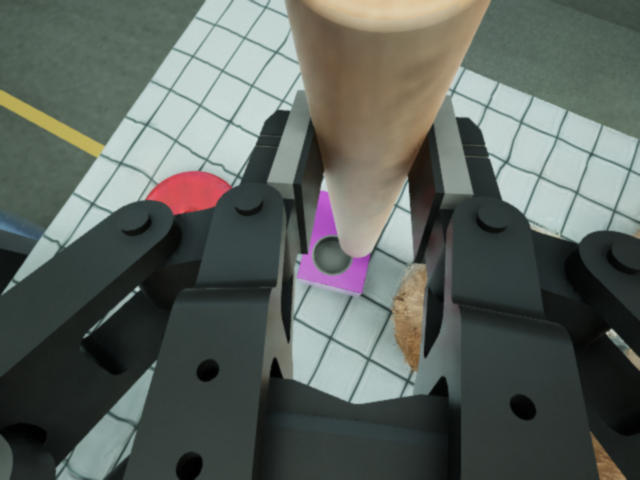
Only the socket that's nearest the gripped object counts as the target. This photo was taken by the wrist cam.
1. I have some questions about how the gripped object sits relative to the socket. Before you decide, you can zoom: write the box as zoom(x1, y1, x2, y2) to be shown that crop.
zoom(280, 150, 420, 290)
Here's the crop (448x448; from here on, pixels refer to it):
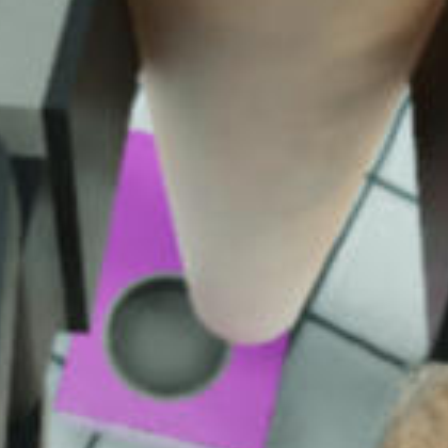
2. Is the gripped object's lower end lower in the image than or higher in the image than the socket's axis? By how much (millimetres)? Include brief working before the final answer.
Lower end at (247, 287), socket at (168, 335)
Gap along the axis ≈ 25.3 mm
Pushed straight in, it lands at (238, 309)
Its miss has a component of 25.9 px toward the top of the picture
Scale that way ≈ 3.78 px/mm
Offset = 25.9 / 3.78 = 6.9 mm
Final answer: higher, 6.9 mm
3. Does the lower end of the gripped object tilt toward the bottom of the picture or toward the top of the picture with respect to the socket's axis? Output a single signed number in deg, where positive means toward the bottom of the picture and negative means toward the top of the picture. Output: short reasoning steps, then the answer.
Lower end at (247, 287)
50 mm back along its center line: (251, 248)
If it were straight, that would be at (272, 229)
The difference has a component of 19.1 px toward the bottom of the picture
At about 4.92 px/mm, that's 19.1 / 4.92 = 3.9 mm
Its top leans asin(3.9 / 50) = 4° that way, so its lower end points toward the top of the picture
Final answer: -4
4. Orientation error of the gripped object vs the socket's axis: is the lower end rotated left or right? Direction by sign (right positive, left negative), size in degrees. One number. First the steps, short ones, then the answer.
Lower end at (247, 287)
50 mm back along its center line: (251, 248)
If it were straight, that would be at (272, 229)
The difference has a component of 21.1 px left
At about 5.11 px/mm, that's 21.1 / 5.11 = 4.1 mm
Its top leans asin(4.1 / 50) = 5° that way, so its lower end points right
Final answer: 5
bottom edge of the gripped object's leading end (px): (248, 345)
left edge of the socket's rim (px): (107, 335)
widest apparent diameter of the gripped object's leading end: 116 px
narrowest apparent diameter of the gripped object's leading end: 113 px
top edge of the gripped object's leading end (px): (246, 231)
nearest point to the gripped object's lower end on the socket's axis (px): (171, 315)
